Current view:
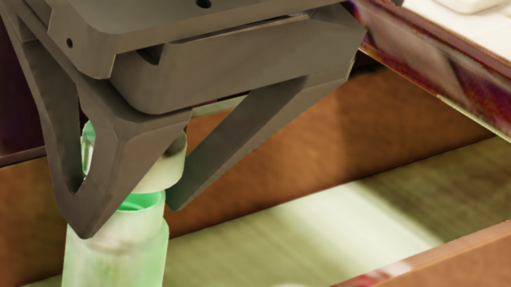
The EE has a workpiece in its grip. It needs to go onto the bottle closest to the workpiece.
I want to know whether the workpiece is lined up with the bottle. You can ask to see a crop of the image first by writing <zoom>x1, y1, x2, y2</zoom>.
<zoom>30, 90, 190, 250</zoom>
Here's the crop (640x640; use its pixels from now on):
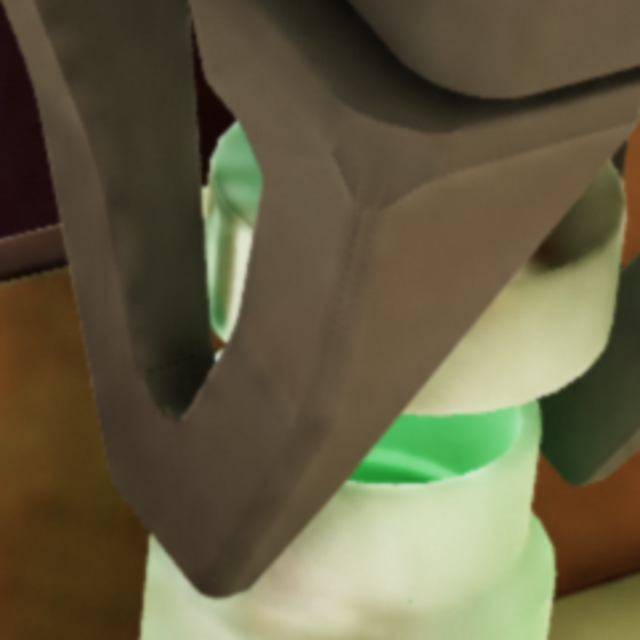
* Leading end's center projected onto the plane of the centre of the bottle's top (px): (392, 418)
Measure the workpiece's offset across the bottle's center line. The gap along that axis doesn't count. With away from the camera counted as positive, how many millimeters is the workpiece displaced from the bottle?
-2.4 mm
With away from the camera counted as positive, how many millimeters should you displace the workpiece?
2.4 mm
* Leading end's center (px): (406, 308)
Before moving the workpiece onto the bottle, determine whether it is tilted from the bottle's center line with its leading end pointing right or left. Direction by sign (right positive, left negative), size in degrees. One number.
+1
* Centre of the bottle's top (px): (372, 398)
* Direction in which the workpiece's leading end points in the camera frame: [-0.13, 0.86, 0.49]
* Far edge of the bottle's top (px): (382, 310)
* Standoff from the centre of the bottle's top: 9.3 mm
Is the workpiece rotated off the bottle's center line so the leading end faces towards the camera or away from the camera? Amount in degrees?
0°
